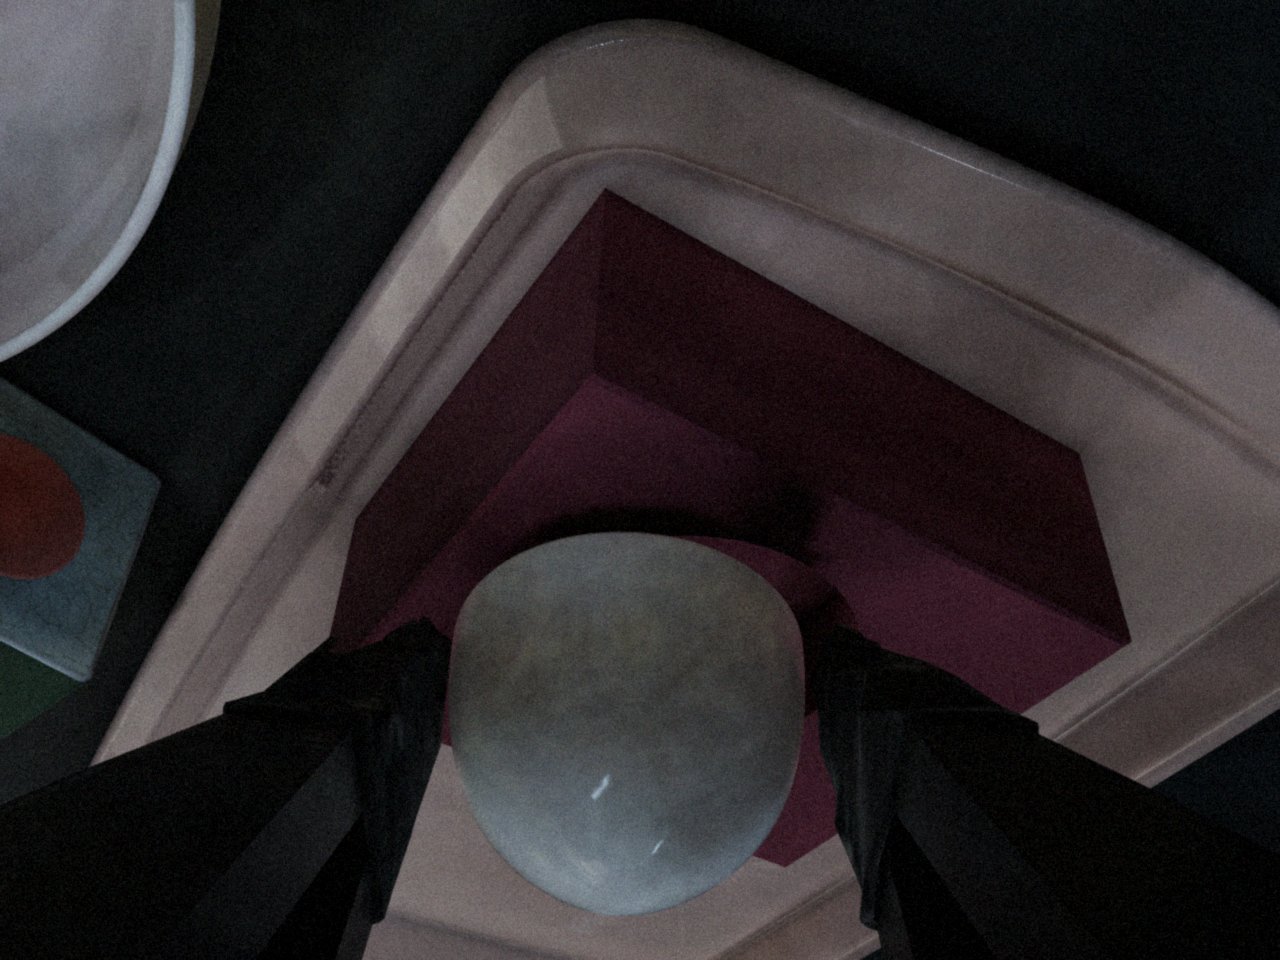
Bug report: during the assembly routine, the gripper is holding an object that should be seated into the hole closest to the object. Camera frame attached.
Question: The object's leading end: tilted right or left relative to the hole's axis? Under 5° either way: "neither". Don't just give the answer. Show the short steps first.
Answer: Leading end at (626, 645)
30 mm back along its center line: (618, 891)
If it were straight, that would be at (617, 897)
The difference has a component of 0.4 px right
At about 10.48 px/mm, that's 0.4 / 10.48 = 0.0 mm
Its back end leans asin(0.0 / 30) = 0° that way
Answer: neither

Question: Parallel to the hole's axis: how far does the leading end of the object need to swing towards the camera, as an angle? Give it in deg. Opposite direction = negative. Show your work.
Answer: If it were straight, the object would be seen about 53° from end-on
It's seen about 51° from end-on
Its back end leans 53 - 51 = 2° closer to the camera, so its leading end points farther from the camera
Answer: 2

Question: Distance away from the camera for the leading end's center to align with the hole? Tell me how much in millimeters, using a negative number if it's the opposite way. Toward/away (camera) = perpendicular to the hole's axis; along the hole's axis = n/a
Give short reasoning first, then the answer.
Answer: Leading end at (626, 645), hole at (687, 649)
Gap along the axis ≈ 7.7 mm
Pushed straight in, it lands at (628, 591)
Its miss has a component of 56.9 px closer to the camera
Scale that way ≈ 5.28 px/mm
Offset = 56.9 / 5.28 = 10.8 mm
Answer: 10.8

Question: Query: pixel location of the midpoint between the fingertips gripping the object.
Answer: (628, 654)

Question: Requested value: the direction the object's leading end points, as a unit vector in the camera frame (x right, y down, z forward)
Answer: [0.02, -0.69, 0.72]

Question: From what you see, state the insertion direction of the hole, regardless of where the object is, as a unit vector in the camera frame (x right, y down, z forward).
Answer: [0.02, -0.72, 0.69]

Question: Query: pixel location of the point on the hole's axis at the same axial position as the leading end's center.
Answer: (688, 702)
